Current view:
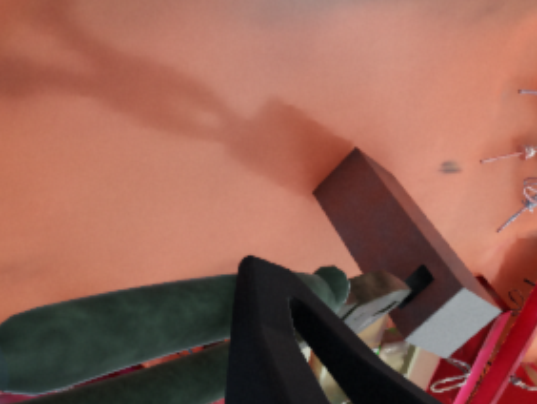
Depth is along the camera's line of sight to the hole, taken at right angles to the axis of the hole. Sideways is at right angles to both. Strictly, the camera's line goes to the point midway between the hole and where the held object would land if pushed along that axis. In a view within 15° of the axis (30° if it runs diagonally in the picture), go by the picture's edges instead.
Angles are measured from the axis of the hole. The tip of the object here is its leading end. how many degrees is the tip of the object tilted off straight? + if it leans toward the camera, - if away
-17°
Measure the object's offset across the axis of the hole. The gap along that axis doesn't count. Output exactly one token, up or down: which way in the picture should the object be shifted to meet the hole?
up
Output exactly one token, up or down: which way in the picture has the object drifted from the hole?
down
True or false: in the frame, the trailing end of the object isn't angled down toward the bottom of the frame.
False
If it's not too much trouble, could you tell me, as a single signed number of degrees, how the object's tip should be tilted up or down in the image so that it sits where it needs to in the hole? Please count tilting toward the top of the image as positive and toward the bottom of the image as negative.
-17°
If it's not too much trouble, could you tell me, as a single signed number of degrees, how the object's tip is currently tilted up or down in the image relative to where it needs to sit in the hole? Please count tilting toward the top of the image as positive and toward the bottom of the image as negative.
+17°
